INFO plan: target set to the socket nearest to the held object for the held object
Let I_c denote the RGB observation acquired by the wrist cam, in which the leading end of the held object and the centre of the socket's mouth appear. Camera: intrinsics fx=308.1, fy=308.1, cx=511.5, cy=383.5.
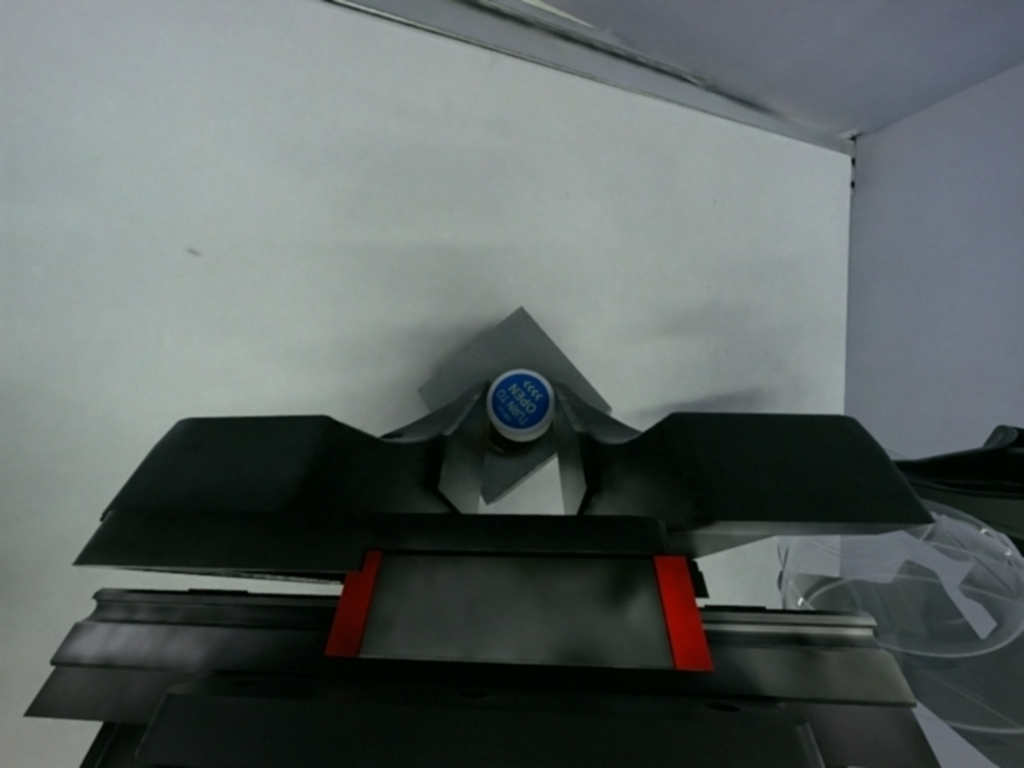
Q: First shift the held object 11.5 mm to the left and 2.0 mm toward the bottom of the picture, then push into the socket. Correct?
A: Not yet. Tilt the held object's back end 11° to the left and 4° toward the bottom of the picture, pivoting on its leading end. Then make that move, and push it straight in.
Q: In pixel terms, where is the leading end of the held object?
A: [521, 409]
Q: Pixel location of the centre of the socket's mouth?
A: [509, 420]
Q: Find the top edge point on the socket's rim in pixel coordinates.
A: [509, 390]
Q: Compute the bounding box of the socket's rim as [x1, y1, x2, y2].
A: [480, 390, 539, 451]
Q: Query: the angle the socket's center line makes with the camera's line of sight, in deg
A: 17°
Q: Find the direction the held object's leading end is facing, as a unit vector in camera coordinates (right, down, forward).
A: [0.07, 0.33, 0.94]
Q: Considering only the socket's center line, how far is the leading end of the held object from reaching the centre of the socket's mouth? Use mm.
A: 18.6 mm
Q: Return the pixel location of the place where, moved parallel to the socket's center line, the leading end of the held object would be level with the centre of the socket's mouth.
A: [529, 415]
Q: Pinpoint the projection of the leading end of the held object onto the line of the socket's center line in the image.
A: [498, 414]
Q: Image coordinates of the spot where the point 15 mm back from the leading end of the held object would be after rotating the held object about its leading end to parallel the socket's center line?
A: [514, 403]
